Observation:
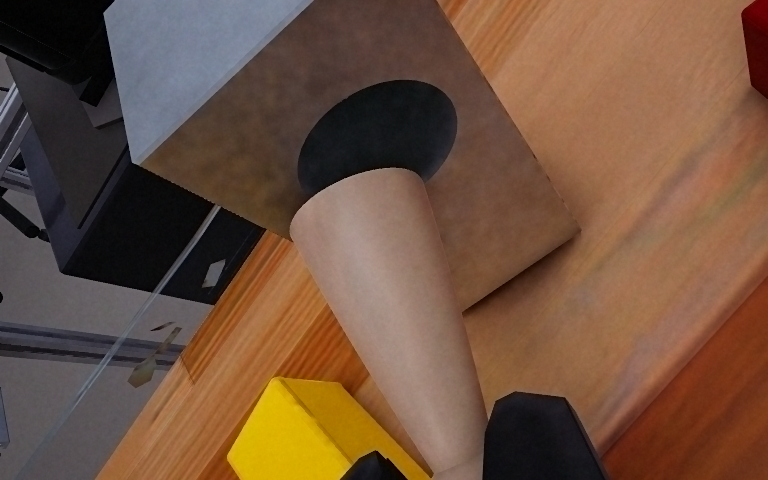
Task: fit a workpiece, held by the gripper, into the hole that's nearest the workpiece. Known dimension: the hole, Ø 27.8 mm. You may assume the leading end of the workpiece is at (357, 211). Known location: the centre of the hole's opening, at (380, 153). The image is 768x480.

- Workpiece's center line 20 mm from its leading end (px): (404, 319)
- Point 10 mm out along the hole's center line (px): (405, 197)
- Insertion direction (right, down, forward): [-0.38, -0.75, 0.55]
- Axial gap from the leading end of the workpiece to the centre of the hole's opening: 4.0 mm
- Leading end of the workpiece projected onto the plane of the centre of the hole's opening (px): (349, 194)
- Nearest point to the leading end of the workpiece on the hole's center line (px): (389, 170)

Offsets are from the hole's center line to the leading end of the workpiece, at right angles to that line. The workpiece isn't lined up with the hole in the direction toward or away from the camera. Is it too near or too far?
Too far

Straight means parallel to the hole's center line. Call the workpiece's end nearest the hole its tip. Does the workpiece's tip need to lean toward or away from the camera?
It needs to lean away from the camera.

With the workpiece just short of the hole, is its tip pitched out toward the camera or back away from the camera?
Out toward the camera

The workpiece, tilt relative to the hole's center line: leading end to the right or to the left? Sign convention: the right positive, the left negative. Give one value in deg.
3.5

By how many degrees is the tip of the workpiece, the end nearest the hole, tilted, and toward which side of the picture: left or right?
3.5° to the right
